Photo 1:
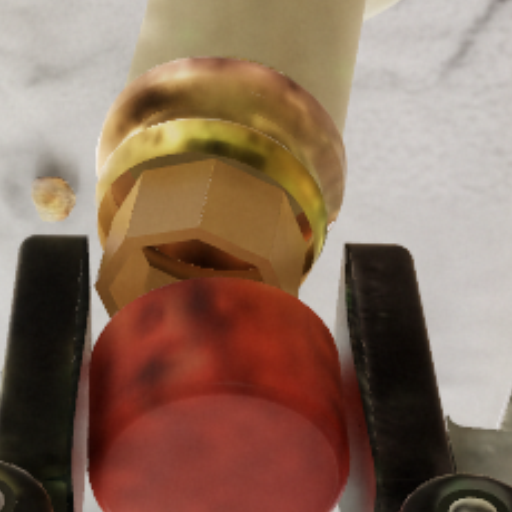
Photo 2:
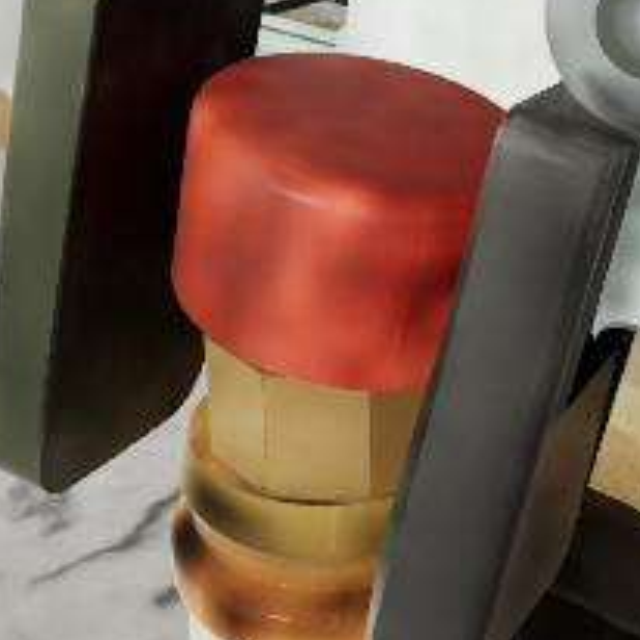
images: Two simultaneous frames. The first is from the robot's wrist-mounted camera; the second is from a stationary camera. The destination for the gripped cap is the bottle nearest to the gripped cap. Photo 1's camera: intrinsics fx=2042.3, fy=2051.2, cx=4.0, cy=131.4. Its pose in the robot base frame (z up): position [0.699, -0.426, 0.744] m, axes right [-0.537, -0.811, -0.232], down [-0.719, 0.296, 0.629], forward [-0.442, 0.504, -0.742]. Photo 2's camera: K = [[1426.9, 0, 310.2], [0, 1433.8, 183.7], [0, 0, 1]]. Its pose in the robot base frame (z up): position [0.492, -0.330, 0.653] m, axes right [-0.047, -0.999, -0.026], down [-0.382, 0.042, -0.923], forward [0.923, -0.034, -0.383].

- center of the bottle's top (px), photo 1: (193, 301)
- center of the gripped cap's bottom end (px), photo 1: (213, 370)
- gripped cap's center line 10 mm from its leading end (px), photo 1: (219, 446)
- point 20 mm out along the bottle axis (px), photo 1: (156, 454)
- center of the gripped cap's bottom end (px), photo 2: (338, 291)
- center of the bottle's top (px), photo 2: (331, 317)
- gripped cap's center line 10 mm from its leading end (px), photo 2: (363, 168)
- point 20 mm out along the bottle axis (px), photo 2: (325, 67)
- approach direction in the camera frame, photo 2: [0.03, 0.92, 0.38]
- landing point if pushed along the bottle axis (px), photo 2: (339, 349)
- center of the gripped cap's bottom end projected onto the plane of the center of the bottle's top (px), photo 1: (221, 335)

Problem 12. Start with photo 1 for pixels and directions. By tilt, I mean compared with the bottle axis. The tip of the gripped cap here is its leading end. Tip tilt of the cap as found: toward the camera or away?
As found, the tip is tilted 3° away from the camera.

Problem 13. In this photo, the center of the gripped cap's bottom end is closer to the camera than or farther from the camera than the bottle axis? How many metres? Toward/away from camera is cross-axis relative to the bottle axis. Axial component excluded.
farther, 0.0037 m

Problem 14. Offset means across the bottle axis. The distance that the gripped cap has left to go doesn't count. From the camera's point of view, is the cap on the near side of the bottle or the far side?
The far side.

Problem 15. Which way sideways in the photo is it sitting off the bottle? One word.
right
